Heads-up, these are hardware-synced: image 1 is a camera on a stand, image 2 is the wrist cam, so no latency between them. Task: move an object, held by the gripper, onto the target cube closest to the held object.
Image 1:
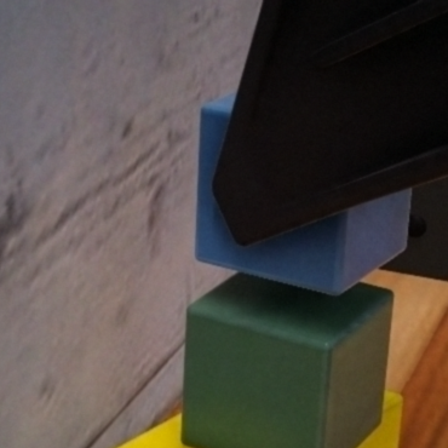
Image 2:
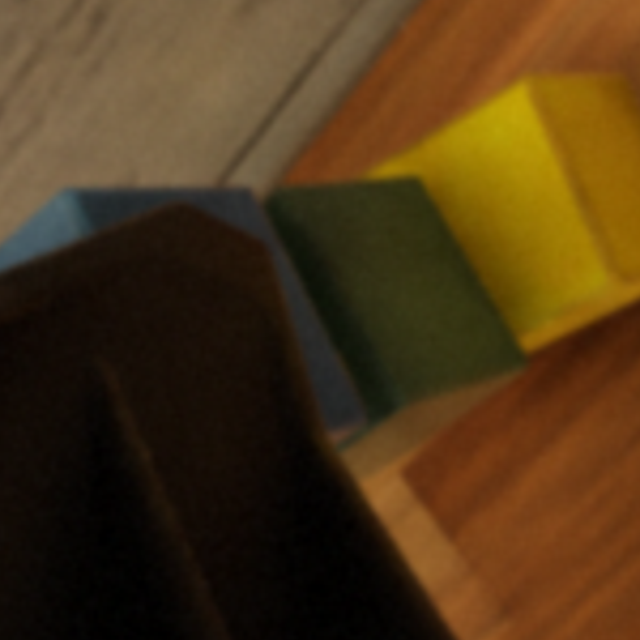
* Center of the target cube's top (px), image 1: (292, 296)
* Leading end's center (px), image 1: (301, 256)
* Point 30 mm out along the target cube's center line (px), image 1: (303, 141)
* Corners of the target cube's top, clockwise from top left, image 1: (183, 304), (258, 253), (397, 288), (330, 346)
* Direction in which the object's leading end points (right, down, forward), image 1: [-0.04, 0.93, 0.36]
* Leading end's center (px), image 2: (223, 364)
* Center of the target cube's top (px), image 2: (256, 357)
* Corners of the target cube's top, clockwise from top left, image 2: (125, 315), (279, 179), (406, 405), (232, 525)
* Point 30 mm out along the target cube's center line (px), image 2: (66, 394)
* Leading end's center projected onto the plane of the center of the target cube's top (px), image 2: (266, 355)
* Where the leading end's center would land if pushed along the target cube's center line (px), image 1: (298, 294)
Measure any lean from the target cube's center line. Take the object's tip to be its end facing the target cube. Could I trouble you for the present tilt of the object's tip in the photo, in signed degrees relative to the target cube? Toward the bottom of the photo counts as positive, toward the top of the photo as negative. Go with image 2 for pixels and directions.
+2°
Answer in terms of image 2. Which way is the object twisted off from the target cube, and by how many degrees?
Clockwise, 2°
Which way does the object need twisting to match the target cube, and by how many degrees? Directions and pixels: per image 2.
Counterclockwise, 2°
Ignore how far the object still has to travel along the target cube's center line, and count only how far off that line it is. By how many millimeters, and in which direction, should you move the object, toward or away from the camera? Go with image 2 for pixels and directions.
1.6 mm away from the camera
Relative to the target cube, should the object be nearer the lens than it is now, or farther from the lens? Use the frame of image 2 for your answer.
Farther
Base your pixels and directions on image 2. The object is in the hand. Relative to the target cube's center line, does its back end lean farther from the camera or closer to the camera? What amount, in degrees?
Closer, 1 degree
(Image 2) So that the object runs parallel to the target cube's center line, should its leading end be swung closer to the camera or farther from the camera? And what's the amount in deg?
Closer, 1 degree
